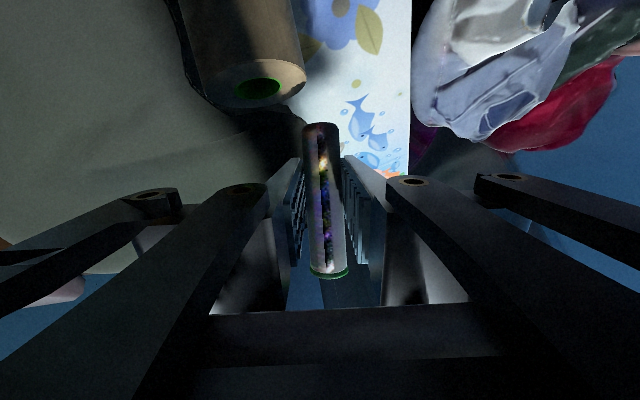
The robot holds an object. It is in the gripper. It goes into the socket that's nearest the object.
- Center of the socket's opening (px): (258, 89)
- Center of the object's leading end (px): (319, 127)
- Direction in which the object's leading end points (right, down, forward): [-0.05, -1.00, -0.07]
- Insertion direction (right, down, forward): [-0.22, -0.97, -0.13]
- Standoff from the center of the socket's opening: 20.4 mm
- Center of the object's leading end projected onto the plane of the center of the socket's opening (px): (309, 82)
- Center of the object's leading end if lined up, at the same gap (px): (270, 136)

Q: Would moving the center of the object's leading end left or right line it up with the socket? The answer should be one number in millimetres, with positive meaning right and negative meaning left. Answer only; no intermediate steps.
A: -23.0

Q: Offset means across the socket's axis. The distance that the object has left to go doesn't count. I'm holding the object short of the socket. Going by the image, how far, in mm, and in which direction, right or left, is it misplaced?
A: 23.0 mm, right

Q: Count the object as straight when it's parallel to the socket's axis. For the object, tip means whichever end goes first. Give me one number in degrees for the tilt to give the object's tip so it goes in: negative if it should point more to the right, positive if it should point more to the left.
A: +10°

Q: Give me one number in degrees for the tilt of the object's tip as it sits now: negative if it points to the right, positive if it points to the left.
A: -10°

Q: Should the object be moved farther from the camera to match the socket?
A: No

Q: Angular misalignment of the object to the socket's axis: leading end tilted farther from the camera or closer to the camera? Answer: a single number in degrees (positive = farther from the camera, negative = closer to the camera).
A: 3

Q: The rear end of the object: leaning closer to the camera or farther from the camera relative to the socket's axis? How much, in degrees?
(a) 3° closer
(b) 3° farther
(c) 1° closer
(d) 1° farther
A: a
